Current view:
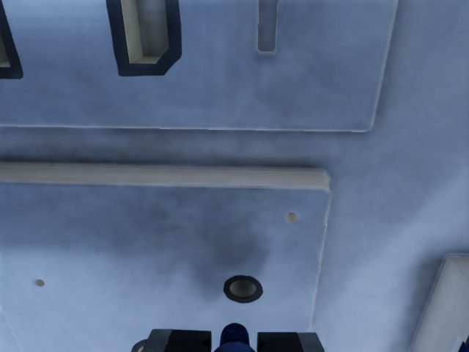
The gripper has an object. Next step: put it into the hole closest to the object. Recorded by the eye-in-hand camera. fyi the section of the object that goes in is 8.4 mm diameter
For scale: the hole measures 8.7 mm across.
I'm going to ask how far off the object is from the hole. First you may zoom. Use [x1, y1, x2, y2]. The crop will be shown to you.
[180, 222, 310, 352]
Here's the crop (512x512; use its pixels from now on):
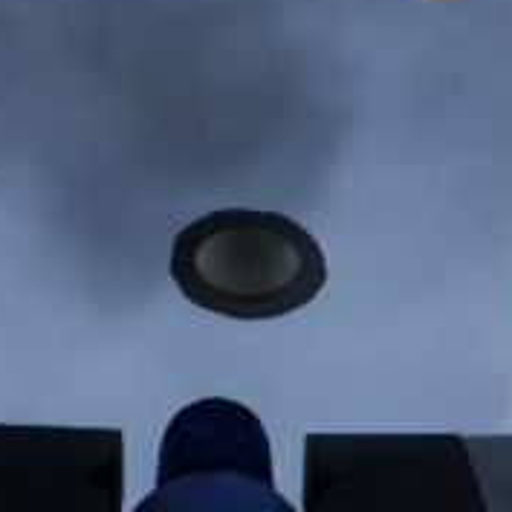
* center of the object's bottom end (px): (215, 451)
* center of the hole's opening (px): (247, 266)
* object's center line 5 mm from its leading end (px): (213, 478)
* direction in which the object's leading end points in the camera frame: [0.03, 0.09, 1.00]
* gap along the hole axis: 14.2 mm
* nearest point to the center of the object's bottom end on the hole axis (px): (242, 413)
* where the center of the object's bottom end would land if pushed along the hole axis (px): (222, 302)
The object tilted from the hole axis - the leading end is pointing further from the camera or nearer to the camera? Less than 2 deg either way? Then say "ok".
further
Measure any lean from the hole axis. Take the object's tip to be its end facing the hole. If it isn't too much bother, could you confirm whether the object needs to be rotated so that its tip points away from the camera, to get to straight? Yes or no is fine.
No
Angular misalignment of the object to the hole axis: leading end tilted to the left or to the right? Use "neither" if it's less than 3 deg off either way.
neither
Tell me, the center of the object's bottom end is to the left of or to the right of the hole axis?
left
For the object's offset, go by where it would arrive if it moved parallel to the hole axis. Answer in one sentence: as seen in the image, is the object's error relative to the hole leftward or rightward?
Its error is leftward.
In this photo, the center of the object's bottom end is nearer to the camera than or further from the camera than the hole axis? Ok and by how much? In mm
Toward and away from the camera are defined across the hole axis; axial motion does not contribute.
4.3 mm further
